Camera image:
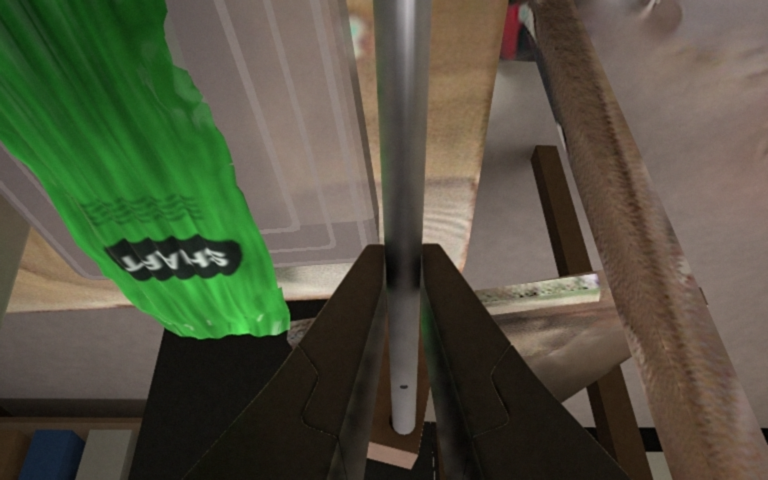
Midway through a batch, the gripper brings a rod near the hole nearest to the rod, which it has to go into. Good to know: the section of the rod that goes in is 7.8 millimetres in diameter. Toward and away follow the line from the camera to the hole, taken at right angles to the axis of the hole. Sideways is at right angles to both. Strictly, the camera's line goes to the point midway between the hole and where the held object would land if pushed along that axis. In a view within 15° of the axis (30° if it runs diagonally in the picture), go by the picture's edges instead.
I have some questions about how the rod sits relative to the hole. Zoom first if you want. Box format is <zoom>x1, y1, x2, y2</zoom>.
<zoom>340, 380, 440, 480</zoom>
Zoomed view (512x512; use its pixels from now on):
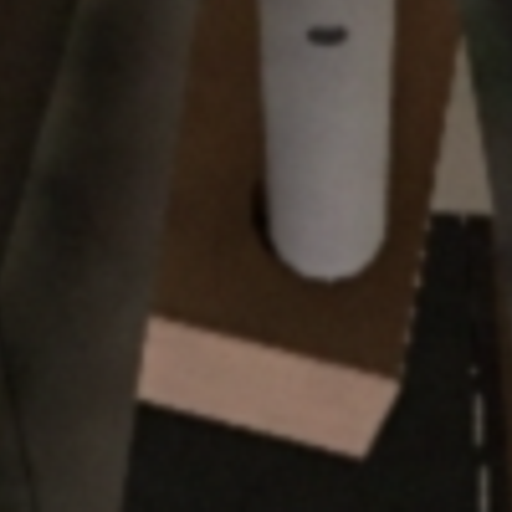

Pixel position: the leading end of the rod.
(327, 226)

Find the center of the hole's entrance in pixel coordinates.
(313, 208)

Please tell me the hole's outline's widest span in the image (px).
132 px

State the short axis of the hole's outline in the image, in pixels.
123 px

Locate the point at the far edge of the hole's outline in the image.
(336, 150)

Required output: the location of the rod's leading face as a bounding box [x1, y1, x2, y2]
[270, 170, 383, 284]

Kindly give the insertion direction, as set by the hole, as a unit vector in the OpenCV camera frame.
[-0.11, 0.60, 0.79]

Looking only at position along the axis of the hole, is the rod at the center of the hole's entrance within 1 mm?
No

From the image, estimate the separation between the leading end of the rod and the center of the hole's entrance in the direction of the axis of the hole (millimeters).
8 mm

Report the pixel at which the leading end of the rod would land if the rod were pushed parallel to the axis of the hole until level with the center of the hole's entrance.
(310, 268)

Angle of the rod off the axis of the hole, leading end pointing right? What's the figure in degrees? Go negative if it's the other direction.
+7.6

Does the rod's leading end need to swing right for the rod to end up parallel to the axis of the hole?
No

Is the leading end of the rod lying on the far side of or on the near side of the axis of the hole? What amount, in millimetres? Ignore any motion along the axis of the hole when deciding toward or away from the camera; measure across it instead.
Near side, 4 mm

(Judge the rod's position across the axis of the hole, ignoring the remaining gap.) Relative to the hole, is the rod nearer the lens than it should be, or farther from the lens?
Nearer

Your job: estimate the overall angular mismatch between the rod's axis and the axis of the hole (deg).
8.0°

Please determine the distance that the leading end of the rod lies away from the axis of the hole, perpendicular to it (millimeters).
4 mm
